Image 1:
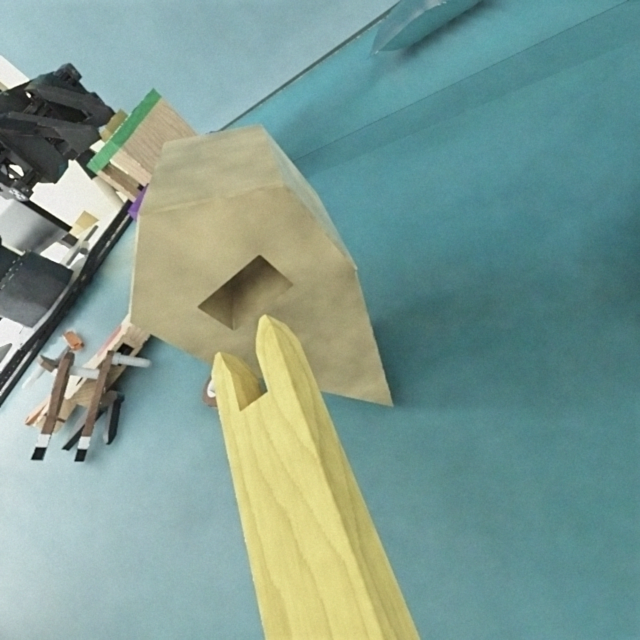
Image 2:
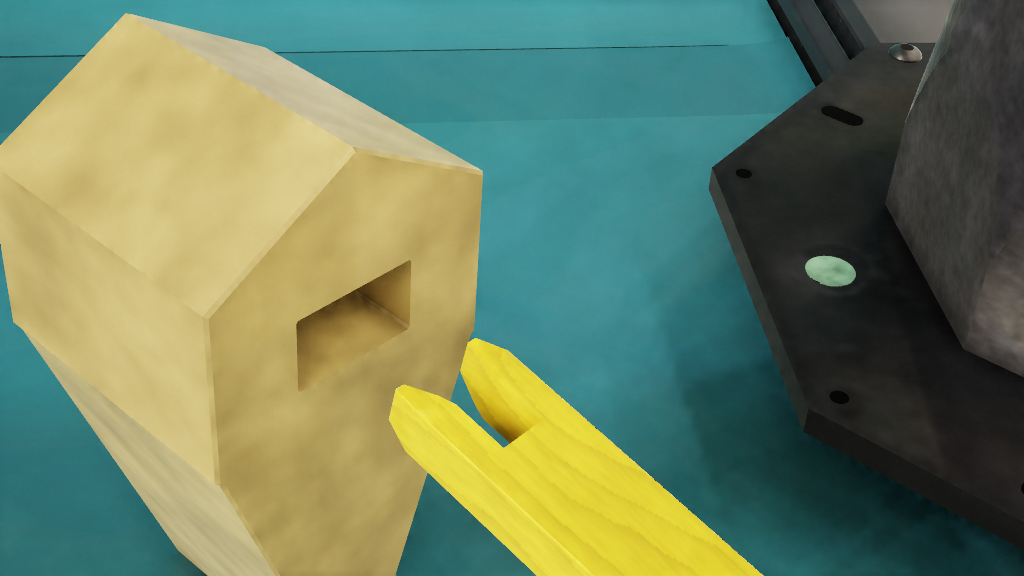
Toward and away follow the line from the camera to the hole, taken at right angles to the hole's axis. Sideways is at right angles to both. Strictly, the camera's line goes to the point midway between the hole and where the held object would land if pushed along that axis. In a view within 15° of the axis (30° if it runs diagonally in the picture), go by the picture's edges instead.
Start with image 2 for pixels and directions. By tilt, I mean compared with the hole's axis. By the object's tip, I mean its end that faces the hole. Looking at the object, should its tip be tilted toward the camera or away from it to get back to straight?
away

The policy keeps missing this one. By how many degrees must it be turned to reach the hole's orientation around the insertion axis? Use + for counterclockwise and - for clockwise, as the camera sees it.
-2°

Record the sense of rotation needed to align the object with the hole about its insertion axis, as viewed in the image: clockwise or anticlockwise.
clockwise

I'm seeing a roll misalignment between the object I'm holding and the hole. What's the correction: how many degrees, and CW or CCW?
2° CW

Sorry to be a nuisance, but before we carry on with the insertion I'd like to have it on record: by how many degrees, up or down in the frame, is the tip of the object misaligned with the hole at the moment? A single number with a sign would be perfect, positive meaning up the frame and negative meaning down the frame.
+8°

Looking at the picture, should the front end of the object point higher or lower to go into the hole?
lower

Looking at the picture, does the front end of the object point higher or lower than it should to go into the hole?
higher
